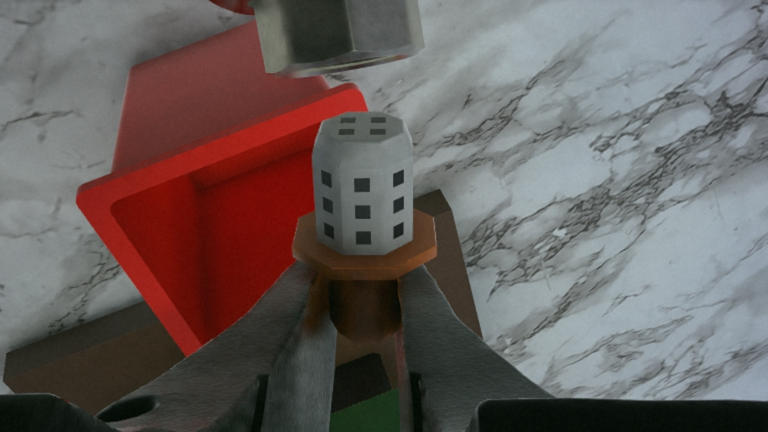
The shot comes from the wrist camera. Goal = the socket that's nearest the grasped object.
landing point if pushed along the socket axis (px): [351, 63]
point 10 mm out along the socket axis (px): [357, 123]
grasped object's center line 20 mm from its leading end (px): [365, 228]
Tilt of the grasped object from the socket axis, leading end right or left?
right
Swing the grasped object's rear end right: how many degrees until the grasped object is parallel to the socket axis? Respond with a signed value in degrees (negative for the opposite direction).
8
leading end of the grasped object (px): [362, 125]
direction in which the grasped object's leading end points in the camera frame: [-0.01, -0.88, -0.48]
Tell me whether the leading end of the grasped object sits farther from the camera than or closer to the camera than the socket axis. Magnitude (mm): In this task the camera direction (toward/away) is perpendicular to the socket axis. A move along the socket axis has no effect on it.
Hard to tell from this view: probably between 9.0 mm closer and 2.0 mm farther. A closer look or another angle would help.
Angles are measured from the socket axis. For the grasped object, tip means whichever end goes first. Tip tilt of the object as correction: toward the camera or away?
As correction, the tip should be tilted 21° away from the camera.
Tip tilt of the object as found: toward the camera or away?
As found, the tip is tilted 21° toward the camera.
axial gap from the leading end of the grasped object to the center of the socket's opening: 10.5 mm
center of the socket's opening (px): [347, 66]
